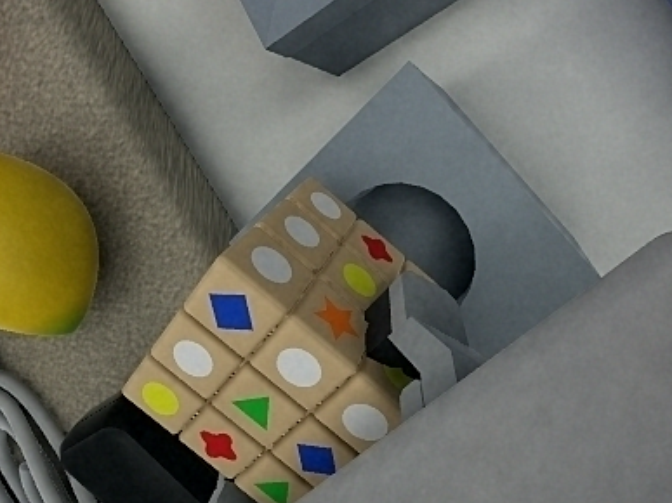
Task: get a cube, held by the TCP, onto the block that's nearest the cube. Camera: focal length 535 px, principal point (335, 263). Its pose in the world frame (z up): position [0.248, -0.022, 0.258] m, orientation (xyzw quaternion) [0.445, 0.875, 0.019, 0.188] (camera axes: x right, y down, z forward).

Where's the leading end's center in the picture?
(330, 292)
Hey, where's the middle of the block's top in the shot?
(396, 260)
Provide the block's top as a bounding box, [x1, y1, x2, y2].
[227, 59, 604, 431]
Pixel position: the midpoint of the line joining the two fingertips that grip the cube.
(327, 371)
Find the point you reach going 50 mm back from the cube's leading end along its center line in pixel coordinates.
(268, 390)
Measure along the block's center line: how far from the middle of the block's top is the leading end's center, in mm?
17 mm
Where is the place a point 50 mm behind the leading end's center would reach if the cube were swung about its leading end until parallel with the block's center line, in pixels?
(263, 344)
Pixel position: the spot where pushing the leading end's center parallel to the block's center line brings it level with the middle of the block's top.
(345, 280)
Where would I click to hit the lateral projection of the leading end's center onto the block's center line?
(385, 270)
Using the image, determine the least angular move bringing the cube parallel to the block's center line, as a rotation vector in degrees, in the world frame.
[8, -12, 0]
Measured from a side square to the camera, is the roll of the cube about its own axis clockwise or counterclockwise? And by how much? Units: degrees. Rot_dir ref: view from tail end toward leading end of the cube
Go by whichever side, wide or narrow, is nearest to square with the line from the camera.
clockwise, 9°
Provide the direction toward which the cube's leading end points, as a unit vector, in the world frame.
[-0.20, -0.14, -0.97]
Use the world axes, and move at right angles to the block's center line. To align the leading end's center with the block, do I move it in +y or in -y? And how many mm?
+y, 10 mm
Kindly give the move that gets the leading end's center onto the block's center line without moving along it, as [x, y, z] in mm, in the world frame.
[-17.4, 10.2, 0.0]
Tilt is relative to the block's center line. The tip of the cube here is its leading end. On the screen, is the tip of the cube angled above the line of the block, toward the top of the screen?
Yes
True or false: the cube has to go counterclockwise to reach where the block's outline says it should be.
False.
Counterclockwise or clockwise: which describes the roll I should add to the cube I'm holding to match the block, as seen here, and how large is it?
Clockwise, 6°.
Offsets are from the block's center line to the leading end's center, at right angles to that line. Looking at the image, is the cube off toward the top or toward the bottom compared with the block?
It's off toward the bottom of the image.
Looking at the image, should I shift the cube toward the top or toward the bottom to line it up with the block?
Shift it toward the top of the image.
